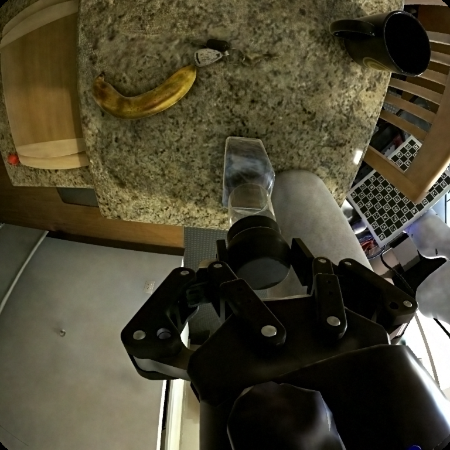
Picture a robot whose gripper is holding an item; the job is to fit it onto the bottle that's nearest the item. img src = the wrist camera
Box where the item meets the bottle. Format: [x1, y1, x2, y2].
[200, 180, 310, 290]
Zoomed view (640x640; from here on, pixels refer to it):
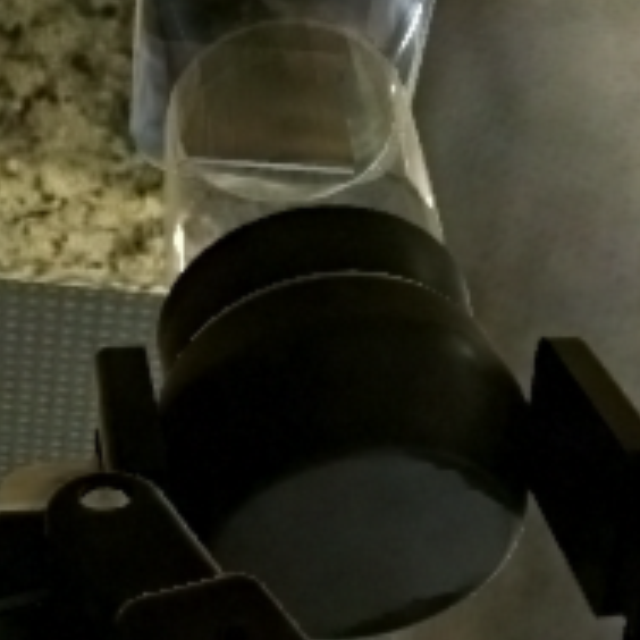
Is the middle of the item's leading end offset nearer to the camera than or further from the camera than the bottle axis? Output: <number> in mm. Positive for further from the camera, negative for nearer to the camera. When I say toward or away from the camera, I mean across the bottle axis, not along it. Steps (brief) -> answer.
Leading end at (314, 330), bottle at (306, 270)
Gap along the axis ≈ 11.1 mm
Pushed straight on, it lands at (308, 280)
Its miss has a component of 10.2 px further from the camera
Scale that way ≈ 4.73 px/mm
Offset = 10.2 / 4.73 = 2.2 mm
=> 2.2
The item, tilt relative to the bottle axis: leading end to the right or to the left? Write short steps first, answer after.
Leading end at (314, 330)
30 mm back along its center line: (345, 481)
If it were straight, that would be at (331, 486)
The difference has a component of 14.1 px to the right
At about 7.46 px/mm, that's 14.1 / 7.46 = 1.9 mm
Its tail end leans asin(1.9 / 30) = 4° that way, so its leading end points to the left
=> left
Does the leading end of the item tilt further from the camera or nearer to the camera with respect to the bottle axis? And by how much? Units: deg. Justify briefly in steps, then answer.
If it were straight, the item would be seen about 45° from end-on
It's seen about 44° from end-on
Its tail end leans 45 - 44 = 1° nearer to the camera, so its leading end points further from the camera
=> 1° further
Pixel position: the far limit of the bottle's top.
(317, 365)
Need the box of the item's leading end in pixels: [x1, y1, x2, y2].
[157, 204, 467, 437]
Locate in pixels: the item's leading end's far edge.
(326, 435)
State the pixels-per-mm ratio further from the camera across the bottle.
4.8
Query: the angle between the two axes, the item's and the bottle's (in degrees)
4
